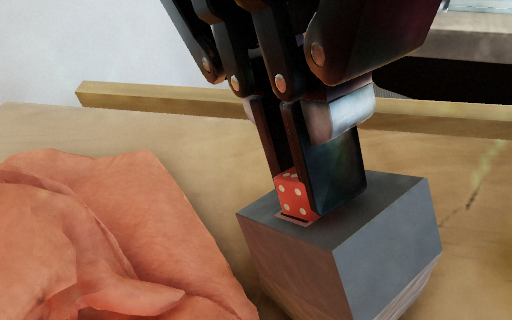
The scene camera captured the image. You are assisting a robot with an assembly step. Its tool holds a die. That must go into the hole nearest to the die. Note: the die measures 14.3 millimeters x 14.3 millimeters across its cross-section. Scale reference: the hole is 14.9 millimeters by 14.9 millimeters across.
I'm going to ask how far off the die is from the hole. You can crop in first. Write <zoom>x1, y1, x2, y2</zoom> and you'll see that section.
<zoom>250, 140, 380, 270</zoom>
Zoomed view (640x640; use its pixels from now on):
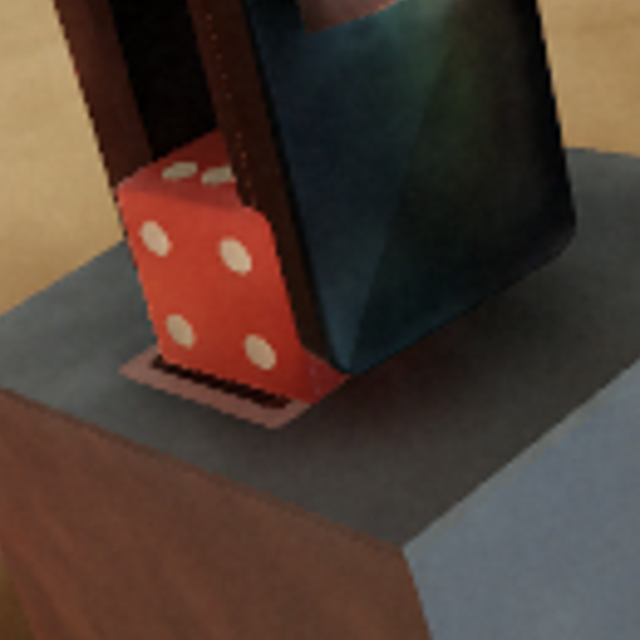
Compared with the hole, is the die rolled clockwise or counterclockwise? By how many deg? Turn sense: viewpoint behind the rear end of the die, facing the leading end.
7° counterclockwise
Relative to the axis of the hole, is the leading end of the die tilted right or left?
Left
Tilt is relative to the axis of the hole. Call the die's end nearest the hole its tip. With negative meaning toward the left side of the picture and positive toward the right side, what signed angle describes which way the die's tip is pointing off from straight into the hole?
-3°
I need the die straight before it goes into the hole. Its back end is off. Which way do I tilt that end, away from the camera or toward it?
Away from the camera.
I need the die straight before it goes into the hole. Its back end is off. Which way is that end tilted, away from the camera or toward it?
Toward the camera.
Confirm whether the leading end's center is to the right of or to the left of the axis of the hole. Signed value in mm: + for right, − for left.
1.1
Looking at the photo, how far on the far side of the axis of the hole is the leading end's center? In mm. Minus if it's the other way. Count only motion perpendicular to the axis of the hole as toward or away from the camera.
-2.4
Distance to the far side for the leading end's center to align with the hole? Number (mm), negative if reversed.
2.4
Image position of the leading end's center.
(300, 333)
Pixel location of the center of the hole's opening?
(284, 334)
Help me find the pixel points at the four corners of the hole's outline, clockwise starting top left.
(144, 365), (290, 268), (430, 302), (278, 411)
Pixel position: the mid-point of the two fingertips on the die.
(348, 255)
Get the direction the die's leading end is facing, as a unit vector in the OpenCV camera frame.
[0.26, 0.90, 0.35]
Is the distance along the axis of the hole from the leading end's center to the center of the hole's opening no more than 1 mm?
Yes
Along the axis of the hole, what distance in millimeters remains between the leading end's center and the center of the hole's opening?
0.9 mm
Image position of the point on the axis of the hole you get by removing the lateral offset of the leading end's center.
(280, 323)
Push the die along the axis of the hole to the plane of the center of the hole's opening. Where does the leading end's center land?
(303, 345)
